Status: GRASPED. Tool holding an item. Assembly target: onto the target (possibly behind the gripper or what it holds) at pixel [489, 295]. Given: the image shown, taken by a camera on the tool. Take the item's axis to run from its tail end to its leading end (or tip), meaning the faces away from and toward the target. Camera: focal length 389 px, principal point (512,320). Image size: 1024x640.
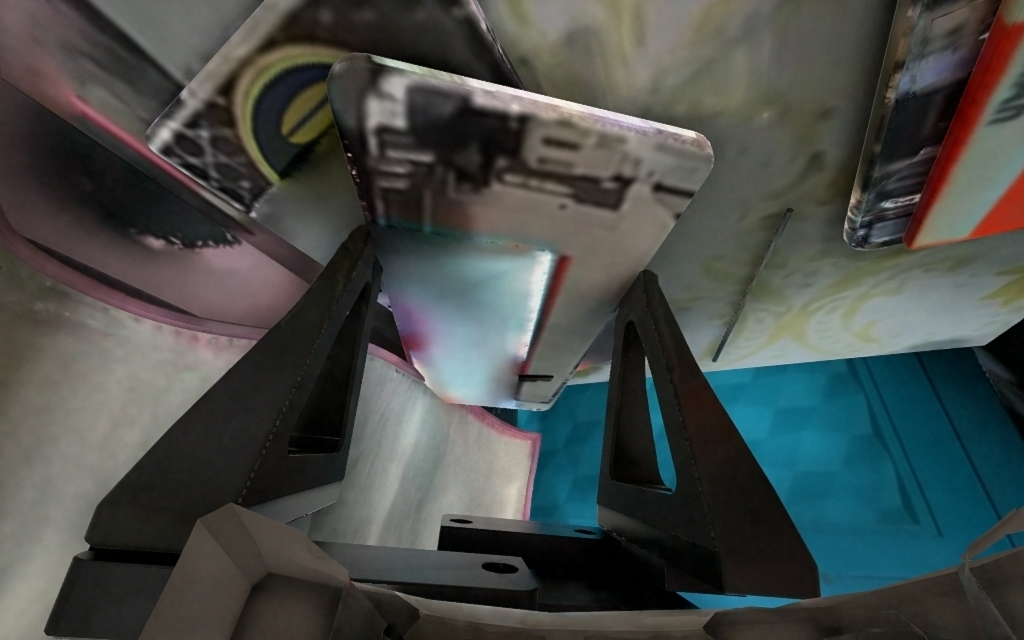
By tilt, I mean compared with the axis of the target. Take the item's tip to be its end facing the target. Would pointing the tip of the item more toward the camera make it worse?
No
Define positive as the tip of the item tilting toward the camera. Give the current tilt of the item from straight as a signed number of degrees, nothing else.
-4
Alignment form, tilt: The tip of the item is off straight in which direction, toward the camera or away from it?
The tip is off straight by 4° away from the camera.
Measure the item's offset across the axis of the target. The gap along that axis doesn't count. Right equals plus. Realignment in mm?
-2 mm
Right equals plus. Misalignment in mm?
2 mm
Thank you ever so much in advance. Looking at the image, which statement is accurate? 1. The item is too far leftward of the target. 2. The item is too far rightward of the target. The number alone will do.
2
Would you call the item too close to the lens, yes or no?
Yes
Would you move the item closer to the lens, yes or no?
No
